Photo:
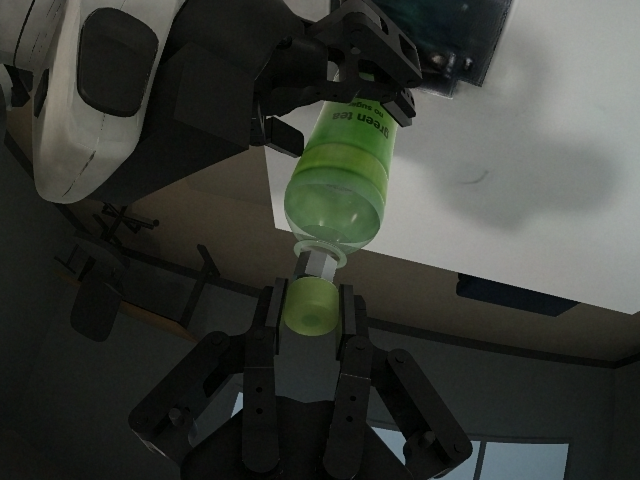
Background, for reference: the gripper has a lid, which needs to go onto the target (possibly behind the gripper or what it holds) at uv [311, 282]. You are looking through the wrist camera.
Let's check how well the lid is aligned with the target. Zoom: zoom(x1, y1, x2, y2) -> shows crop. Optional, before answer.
zoom(270, 250, 370, 350)
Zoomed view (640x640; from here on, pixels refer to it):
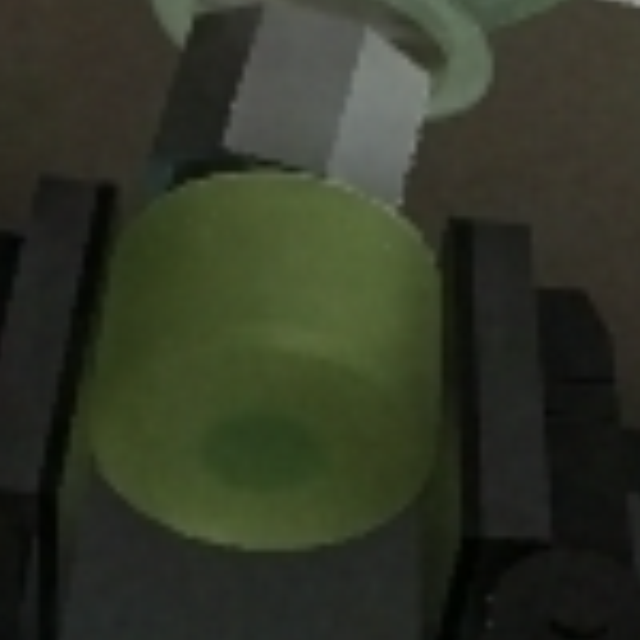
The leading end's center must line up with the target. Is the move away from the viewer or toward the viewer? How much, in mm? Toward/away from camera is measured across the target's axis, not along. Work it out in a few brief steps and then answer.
Leading end at (273, 293), target at (268, 211)
Gap along the axis ≈ 8.3 mm
Pushed straight on, it lands at (297, 208)
Its miss has a component of 10.7 px toward the viewer
Scale that way ≈ 4.22 px/mm
Offset = 10.7 / 4.22 = 2.5 mm
=> away, 2.5 mm
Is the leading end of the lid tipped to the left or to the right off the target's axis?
left
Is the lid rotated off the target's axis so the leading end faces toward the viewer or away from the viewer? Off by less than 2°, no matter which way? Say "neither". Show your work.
If it were straight, the lid would be seen about 70° from end-on
It's seen about 47° from end-on
Its tail end leans 70 - 47 = 23° toward the viewer, so its leading end points away from the viewer
=> away
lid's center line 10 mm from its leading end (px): (266, 379)
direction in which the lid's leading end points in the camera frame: [0.04, -0.60, 0.80]
